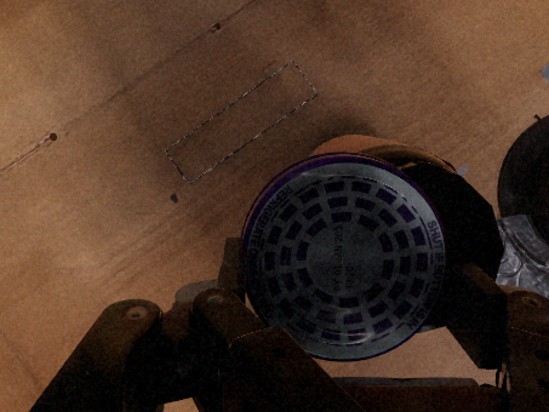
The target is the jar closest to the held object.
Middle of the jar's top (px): (418, 249)
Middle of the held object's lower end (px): (340, 251)
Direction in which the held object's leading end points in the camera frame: [-0.01, -0.05, 1.00]
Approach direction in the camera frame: [0.02, -0.01, 1.00]
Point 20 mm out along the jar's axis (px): (439, 267)
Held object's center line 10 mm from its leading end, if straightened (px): (345, 261)
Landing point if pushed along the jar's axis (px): (334, 241)

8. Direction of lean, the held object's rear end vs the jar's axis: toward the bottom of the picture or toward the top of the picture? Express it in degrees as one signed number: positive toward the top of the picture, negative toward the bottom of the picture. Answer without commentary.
-3

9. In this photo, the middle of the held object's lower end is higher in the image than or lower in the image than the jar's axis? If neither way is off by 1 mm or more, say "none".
Higher

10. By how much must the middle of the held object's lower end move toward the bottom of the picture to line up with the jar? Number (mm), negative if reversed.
2.7
